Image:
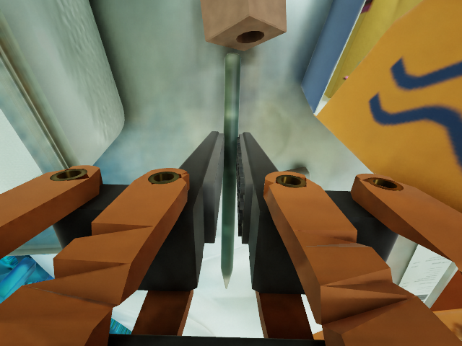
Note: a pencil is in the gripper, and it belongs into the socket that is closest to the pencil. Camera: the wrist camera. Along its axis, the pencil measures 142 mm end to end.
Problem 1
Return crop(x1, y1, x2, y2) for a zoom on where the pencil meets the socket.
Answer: crop(180, 10, 300, 130)
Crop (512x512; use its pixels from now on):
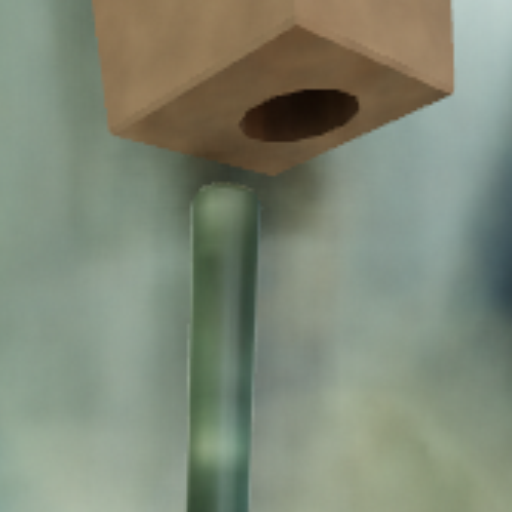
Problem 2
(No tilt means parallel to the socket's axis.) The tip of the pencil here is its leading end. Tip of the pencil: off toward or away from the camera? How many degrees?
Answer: Away, 2°
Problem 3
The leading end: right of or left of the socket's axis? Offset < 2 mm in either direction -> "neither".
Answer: Left
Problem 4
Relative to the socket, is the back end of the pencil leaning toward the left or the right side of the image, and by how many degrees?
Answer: Toward the left side, 8 degrees
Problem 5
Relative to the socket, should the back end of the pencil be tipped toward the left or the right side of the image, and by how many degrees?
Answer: Toward the right side, 8 degrees
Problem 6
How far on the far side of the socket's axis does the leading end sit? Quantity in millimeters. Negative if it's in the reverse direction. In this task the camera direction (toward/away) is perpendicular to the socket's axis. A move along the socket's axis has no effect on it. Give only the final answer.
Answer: 8.0
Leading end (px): (226, 193)
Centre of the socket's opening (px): (298, 117)
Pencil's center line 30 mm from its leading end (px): (218, 455)
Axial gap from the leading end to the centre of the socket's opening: 3.8 mm
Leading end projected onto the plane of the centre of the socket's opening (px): (223, 157)
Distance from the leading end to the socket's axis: 11.9 mm
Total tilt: 8 degrees
